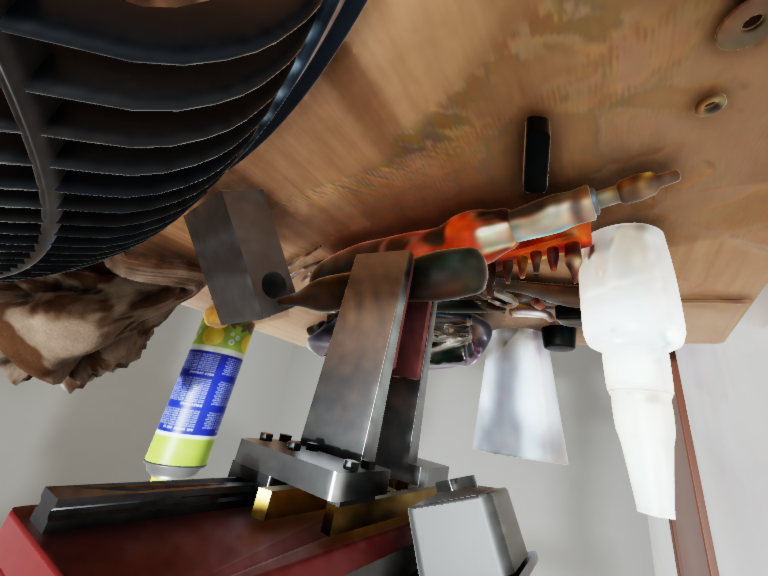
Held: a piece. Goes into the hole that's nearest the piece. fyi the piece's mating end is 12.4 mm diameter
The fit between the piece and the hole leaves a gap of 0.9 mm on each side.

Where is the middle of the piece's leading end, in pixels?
[279, 302]
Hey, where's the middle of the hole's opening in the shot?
[274, 285]
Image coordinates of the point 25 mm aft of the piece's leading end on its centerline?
[316, 296]
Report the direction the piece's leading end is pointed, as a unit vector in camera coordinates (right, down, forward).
[-0.86, 0.14, 0.48]
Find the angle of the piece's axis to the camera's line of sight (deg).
44°
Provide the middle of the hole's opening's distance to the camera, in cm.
18.0 cm
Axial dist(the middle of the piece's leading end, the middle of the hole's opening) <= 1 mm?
Yes
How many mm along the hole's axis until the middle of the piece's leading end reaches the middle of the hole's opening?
0 mm
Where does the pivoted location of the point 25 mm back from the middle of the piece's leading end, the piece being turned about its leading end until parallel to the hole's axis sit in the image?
[309, 296]
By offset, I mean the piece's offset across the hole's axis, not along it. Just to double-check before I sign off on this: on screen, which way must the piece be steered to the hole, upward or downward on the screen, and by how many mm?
Upward, 9 mm
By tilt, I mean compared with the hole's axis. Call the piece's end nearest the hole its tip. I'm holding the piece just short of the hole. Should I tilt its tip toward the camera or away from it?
Away from the camera.
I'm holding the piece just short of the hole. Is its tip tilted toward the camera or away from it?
Toward the camera.
